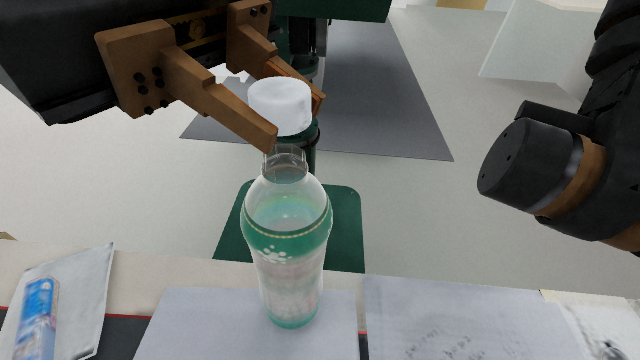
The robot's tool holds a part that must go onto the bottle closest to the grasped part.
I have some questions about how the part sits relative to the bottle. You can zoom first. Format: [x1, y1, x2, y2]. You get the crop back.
[220, 80, 340, 200]
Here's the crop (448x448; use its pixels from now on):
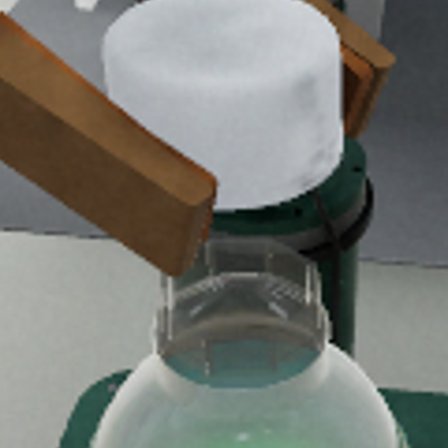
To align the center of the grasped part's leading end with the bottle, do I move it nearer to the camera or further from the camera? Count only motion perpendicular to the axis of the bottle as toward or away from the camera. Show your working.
Leading end at (230, 146), bottle at (239, 284)
Gap along the axis ≈ 20.2 mm
Pushed straight on, it lands at (237, 264)
Its miss has a component of 20.5 px further from the camera
Scale that way ≈ 4.25 px/mm
Offset = 20.5 / 4.25 = 4.8 mm
Answer: nearer
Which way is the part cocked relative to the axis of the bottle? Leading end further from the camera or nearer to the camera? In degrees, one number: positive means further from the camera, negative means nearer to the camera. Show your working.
If it were straight, the part would be seen about 59° from end-on
It's seen about 59° from end-on
Its rear end leans 59 - 59 = 0°
Answer: 0
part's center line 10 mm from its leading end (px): (225, 77)
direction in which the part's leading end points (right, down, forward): [-0.04, 0.71, 0.70]
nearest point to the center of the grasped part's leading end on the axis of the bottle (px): (232, 165)
